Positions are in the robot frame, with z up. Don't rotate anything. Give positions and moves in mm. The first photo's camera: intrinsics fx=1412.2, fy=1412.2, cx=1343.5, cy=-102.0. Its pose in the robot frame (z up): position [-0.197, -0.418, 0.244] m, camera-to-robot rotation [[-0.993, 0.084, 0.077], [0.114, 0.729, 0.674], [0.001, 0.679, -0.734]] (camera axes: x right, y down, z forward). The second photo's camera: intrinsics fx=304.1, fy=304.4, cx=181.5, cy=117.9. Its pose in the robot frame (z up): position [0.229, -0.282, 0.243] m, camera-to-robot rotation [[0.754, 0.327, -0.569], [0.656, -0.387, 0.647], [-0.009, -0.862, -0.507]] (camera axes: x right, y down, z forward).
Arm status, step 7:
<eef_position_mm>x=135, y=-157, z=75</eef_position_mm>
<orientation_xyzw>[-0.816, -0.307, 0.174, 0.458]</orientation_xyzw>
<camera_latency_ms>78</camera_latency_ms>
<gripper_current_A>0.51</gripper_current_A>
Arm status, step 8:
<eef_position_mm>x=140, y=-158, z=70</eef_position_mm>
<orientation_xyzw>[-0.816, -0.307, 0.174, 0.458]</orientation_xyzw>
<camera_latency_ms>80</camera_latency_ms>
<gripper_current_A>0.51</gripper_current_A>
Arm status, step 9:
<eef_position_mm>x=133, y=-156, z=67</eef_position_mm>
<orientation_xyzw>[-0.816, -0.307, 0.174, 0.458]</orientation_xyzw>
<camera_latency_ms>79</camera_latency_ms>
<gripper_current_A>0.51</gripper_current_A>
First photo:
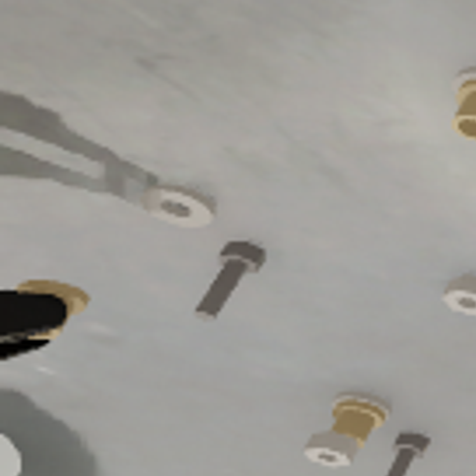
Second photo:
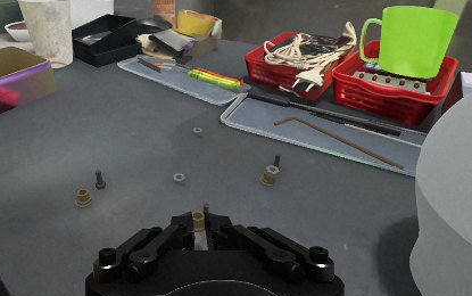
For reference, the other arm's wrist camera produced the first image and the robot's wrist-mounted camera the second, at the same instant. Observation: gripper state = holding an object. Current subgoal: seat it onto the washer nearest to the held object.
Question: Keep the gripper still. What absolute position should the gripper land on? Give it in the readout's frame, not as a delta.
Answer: x=133, y=-156, z=67
